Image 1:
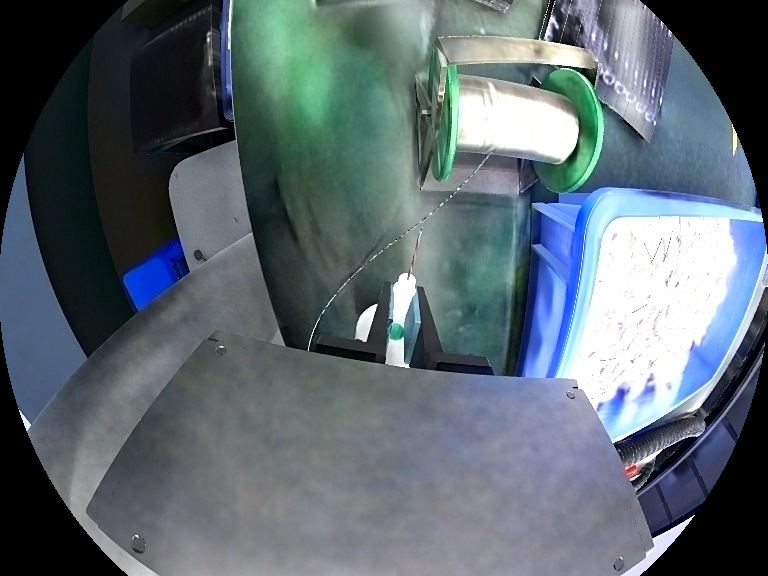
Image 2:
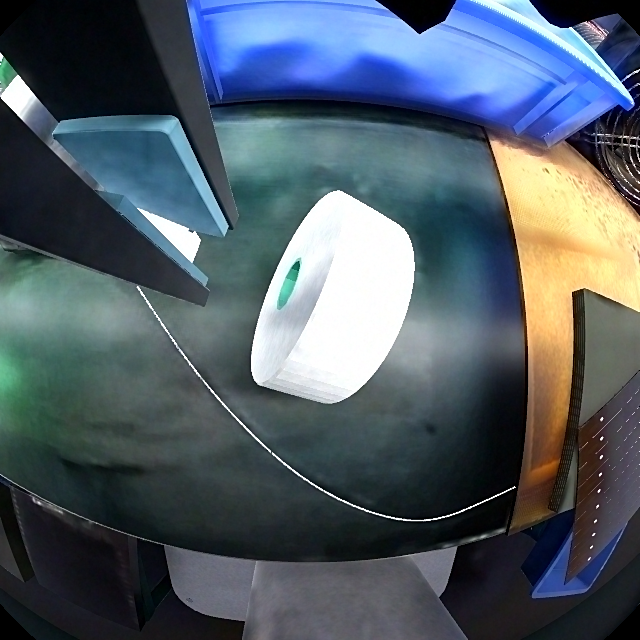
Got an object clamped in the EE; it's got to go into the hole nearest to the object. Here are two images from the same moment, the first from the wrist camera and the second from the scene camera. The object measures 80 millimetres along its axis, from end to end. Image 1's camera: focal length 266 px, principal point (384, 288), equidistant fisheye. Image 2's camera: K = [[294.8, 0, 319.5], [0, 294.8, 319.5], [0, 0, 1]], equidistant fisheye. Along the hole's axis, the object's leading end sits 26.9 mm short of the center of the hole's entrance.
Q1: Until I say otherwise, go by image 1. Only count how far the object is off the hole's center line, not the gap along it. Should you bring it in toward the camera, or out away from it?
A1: Out away from it

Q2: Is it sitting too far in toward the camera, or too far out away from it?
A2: Too far in toward the camera

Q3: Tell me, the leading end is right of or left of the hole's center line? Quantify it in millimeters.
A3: 2.7 mm left

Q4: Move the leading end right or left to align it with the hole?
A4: Right

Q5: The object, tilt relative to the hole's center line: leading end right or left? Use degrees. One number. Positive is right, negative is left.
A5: 0

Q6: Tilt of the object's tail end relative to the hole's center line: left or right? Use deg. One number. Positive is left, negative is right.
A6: 0

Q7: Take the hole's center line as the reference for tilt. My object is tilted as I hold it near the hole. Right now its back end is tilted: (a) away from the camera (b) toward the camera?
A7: b

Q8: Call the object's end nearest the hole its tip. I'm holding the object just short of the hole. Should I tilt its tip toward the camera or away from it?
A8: Toward the camera.

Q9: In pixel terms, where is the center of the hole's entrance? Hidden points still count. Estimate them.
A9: (395, 331)

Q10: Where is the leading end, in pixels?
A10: (398, 310)

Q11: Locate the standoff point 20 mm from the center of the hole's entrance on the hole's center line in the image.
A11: (400, 315)

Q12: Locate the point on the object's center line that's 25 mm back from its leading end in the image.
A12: (404, 289)

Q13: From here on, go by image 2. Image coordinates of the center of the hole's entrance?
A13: (288, 283)

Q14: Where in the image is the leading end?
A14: (194, 255)

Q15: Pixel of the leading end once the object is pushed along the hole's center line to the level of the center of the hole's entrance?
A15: (286, 292)

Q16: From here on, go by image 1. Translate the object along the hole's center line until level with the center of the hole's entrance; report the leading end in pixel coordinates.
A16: (391, 332)

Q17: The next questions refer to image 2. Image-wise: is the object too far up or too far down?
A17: Too far down
